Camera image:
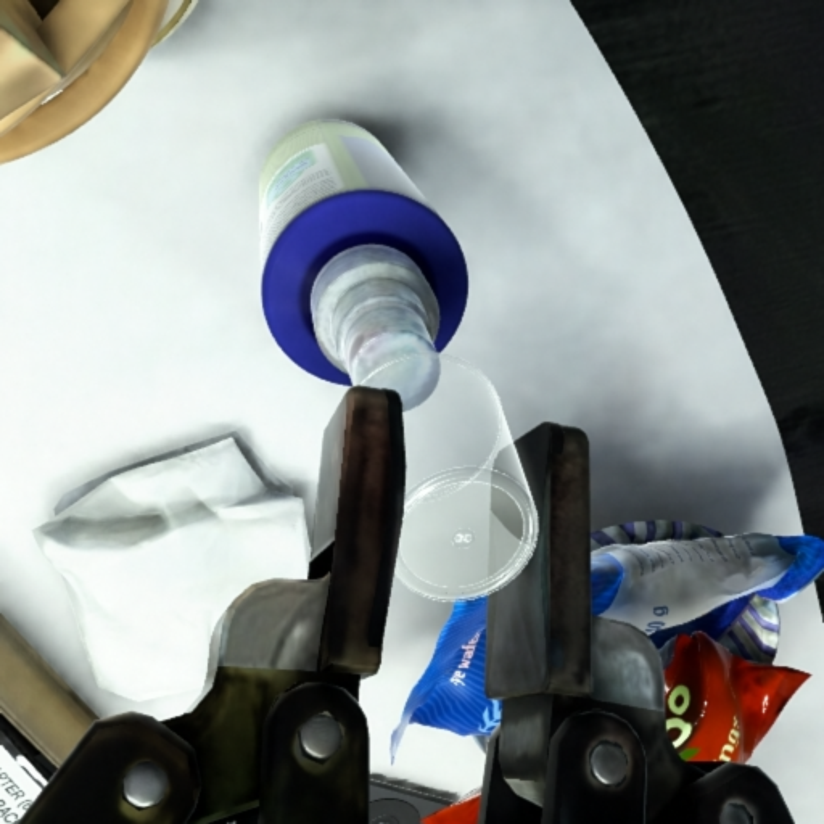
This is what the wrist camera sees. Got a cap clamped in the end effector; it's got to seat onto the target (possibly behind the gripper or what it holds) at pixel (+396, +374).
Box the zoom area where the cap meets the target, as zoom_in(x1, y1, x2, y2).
zoom_in(250, 240, 590, 580)
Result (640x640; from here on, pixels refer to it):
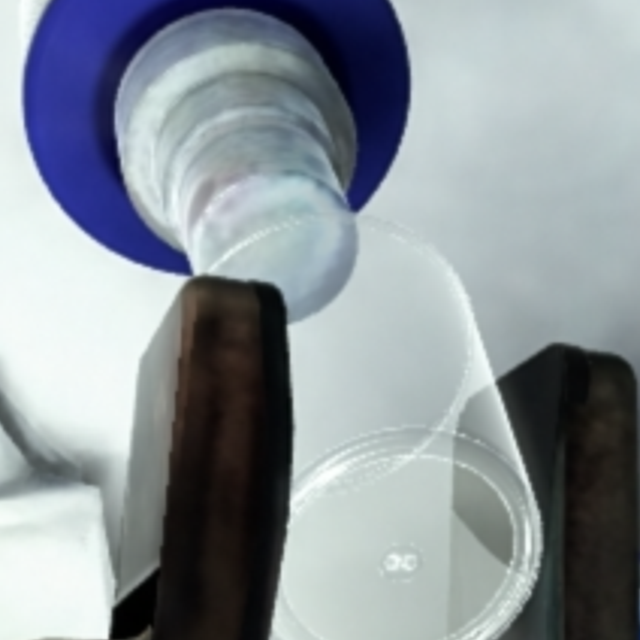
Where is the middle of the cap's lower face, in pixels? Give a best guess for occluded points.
[321, 356]
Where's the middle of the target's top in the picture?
[276, 253]
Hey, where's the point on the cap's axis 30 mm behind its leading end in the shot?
[393, 541]
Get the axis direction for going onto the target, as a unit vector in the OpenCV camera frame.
[-0.16, -0.41, 0.90]
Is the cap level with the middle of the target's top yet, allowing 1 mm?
No
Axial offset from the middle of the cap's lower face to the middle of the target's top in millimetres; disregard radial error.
30 mm
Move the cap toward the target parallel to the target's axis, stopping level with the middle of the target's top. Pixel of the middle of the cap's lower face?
[273, 232]
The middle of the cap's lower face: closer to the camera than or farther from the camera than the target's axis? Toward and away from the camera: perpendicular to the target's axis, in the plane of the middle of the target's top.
Closer
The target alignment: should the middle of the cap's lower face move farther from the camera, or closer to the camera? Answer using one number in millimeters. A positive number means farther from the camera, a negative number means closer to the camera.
2
